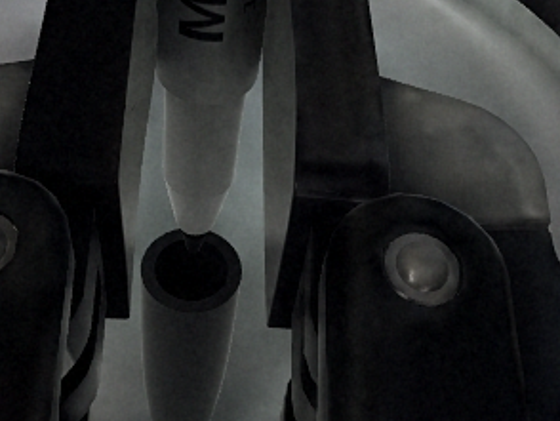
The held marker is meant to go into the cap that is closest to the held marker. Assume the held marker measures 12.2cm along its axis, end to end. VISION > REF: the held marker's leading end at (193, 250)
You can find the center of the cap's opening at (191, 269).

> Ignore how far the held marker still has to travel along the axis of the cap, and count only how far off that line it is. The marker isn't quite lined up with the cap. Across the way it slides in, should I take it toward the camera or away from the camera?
toward

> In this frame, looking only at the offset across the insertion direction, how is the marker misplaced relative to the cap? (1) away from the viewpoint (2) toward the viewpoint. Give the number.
1

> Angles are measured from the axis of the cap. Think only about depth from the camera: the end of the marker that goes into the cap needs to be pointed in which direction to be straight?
Toward the camera

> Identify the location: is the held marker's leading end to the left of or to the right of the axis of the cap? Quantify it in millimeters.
0.0 mm

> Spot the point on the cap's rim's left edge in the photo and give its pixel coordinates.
(154, 266)

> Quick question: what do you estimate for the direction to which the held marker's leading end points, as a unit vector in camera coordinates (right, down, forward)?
[-0.07, 0.66, 0.75]

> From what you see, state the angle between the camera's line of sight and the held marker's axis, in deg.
33 deg

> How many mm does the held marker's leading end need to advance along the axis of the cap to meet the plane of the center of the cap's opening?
0.8 mm

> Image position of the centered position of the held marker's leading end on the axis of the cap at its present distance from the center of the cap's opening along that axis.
(191, 265)

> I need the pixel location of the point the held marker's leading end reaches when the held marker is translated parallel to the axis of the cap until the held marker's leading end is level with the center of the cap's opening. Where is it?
(192, 254)

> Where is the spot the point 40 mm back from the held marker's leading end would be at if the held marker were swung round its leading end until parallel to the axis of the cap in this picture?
(210, 20)

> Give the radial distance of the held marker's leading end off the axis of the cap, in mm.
2.3 mm
